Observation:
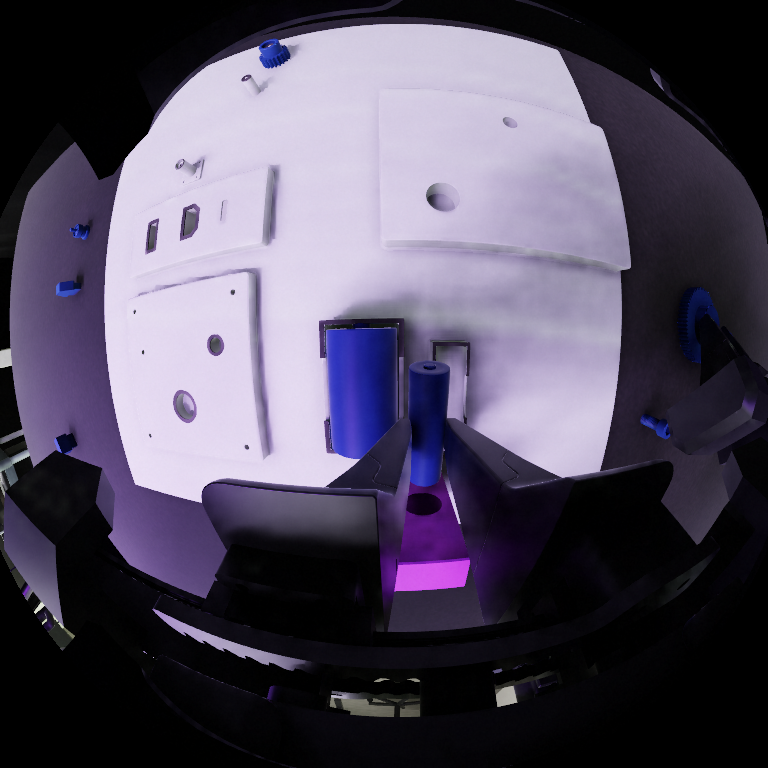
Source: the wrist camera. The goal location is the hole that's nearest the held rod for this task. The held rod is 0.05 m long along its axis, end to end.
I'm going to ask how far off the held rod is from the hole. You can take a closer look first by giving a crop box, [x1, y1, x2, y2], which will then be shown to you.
[250, 360, 520, 630]
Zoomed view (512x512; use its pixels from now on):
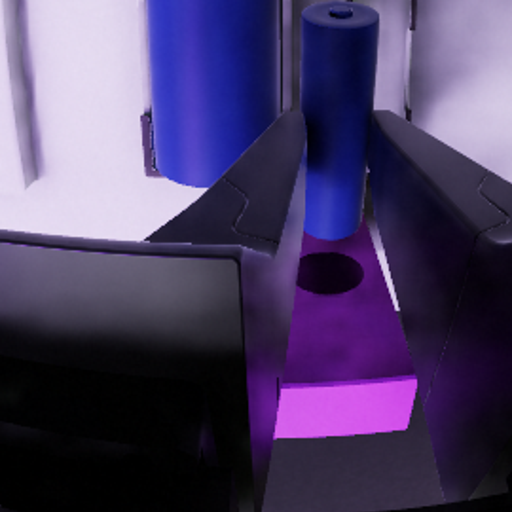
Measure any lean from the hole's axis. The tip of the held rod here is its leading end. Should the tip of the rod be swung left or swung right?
It should be swung right.
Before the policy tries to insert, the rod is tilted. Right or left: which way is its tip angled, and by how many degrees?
Left, 2 degrees
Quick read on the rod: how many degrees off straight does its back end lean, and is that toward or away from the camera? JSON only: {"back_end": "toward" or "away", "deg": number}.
{"back_end": "toward", "deg": 12}
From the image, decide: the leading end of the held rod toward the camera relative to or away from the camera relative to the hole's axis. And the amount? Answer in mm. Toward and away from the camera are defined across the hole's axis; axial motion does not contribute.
toward, 7 mm
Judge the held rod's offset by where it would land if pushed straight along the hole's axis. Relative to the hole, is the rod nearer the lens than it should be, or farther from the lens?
Nearer
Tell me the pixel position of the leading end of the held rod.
[329, 219]
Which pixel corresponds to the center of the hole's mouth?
[326, 272]
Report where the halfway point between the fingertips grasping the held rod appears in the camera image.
[328, 135]
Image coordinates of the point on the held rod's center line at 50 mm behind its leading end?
[340, 10]
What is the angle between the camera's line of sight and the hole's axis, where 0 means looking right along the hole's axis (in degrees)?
55 degrees
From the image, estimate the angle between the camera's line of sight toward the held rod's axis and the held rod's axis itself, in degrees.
48 degrees
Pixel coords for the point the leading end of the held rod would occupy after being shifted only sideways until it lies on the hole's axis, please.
[329, 204]
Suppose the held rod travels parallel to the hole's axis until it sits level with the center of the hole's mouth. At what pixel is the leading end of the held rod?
[326, 289]
